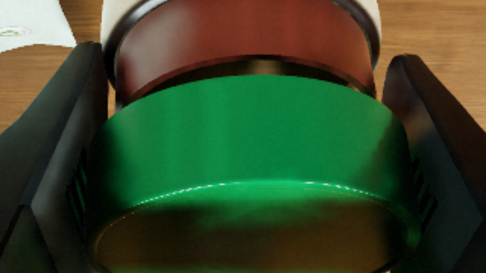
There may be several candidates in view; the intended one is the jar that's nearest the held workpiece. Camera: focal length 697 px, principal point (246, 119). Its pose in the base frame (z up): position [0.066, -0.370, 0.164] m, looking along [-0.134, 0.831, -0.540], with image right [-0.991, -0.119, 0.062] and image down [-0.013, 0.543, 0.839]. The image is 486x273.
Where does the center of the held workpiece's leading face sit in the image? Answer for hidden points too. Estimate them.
(248, 163)

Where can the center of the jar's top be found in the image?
(248, 137)

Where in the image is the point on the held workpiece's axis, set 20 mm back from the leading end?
(253, 252)

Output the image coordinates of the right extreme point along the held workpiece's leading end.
(405, 154)

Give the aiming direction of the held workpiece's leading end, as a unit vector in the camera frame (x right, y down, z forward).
[-0.05, -0.86, 0.51]

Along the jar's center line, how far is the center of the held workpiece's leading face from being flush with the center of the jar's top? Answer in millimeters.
8.0 mm

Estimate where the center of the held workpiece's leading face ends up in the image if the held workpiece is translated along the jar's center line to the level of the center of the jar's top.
(246, 131)

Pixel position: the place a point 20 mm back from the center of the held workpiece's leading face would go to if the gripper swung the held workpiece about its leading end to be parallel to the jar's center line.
(254, 251)

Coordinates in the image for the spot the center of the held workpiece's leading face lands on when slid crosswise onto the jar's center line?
(250, 168)

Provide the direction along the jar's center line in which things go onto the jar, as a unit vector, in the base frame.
[0.00, 0.00, -1.00]

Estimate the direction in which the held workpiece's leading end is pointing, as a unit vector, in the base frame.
[-0.01, -0.03, -1.00]

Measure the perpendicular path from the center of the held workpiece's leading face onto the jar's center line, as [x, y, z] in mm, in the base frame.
[-0.8, 2.3, 0.0]

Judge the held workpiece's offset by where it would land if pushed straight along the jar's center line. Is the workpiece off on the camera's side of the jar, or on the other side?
the camera's side

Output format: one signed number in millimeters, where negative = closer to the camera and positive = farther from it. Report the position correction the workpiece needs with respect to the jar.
2.4

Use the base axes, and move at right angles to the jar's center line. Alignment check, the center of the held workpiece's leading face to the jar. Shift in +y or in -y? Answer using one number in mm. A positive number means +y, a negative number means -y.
2.3

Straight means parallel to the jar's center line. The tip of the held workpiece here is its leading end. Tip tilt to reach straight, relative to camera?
2° away from the camera.
